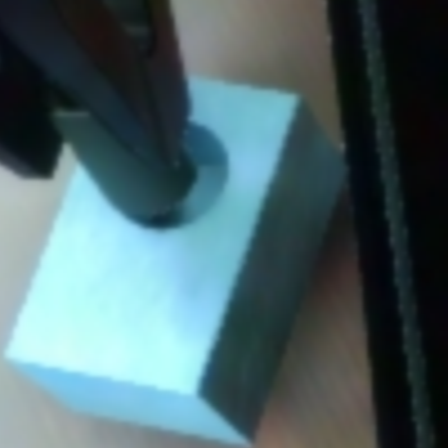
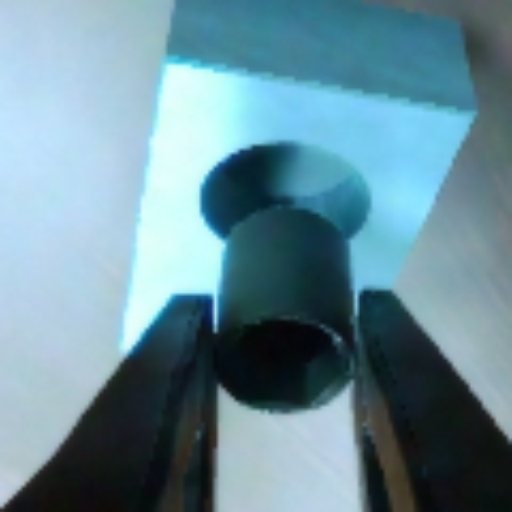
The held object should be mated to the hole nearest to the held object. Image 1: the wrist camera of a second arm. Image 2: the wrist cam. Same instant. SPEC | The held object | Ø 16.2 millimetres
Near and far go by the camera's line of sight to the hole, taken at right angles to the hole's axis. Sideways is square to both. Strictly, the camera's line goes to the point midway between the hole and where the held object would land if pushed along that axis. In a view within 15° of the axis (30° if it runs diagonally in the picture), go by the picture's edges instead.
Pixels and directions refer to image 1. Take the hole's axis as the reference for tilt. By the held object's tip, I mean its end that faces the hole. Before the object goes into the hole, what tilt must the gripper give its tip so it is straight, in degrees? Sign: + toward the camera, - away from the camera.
-9°
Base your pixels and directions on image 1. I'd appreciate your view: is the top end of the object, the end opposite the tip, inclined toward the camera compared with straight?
No
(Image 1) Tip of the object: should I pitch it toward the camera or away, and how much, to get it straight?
Away, 9°
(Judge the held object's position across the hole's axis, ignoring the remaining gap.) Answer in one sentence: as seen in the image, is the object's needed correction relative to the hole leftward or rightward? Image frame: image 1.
Its needed correction is rightward.
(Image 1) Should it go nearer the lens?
No
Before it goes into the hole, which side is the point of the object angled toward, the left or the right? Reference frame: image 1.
It's angled toward the left.
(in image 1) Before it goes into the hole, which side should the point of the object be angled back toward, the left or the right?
It should be angled back toward the right.
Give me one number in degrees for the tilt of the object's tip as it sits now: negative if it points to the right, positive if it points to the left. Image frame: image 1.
+8°
